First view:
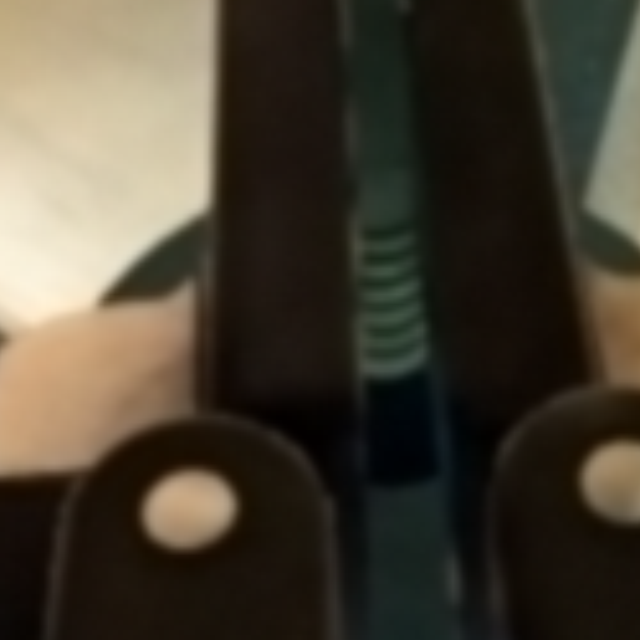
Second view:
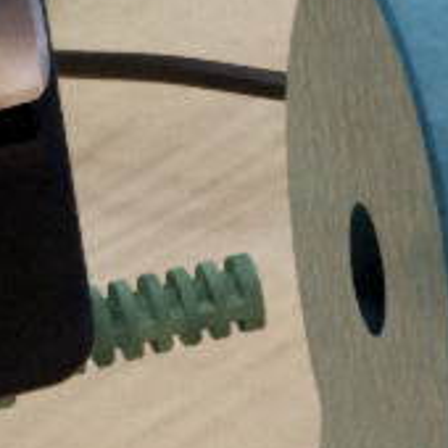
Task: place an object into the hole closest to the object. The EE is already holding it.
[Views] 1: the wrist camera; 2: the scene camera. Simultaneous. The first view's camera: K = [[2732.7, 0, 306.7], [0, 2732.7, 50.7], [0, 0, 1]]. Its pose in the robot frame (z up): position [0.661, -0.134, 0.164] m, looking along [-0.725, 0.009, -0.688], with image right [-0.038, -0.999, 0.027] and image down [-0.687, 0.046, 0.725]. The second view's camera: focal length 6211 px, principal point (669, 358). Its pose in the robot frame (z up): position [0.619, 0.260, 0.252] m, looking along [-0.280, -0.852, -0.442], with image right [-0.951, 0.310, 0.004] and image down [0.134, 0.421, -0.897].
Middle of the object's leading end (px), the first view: (384, 344)
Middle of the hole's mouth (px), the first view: (394, 425)
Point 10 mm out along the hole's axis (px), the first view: (391, 333)
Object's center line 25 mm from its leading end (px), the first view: (370, 53)
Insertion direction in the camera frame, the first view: [0.04, 0.69, 0.73]
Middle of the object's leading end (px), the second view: (255, 290)
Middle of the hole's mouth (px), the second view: (367, 269)
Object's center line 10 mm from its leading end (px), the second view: (122, 320)
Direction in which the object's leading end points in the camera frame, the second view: [0.94, -0.22, 0.25]
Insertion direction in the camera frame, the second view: [0.95, -0.13, 0.28]
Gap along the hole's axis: 9 mm
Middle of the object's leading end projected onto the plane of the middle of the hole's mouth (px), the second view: (369, 275)
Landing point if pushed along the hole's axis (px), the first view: (386, 422)
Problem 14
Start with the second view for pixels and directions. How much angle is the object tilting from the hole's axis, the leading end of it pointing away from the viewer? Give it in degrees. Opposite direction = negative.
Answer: -2
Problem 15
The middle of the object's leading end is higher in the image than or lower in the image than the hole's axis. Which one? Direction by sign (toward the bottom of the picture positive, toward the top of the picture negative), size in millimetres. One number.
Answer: 0
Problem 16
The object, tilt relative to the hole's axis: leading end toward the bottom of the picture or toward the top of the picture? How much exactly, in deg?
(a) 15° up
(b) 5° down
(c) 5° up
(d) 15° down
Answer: c
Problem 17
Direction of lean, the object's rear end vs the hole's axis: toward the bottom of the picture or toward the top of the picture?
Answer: Down
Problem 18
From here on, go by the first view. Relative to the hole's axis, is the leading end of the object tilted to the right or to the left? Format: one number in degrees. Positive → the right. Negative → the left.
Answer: 1
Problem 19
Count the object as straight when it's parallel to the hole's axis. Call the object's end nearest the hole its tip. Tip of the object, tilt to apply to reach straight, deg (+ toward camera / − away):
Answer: -5°
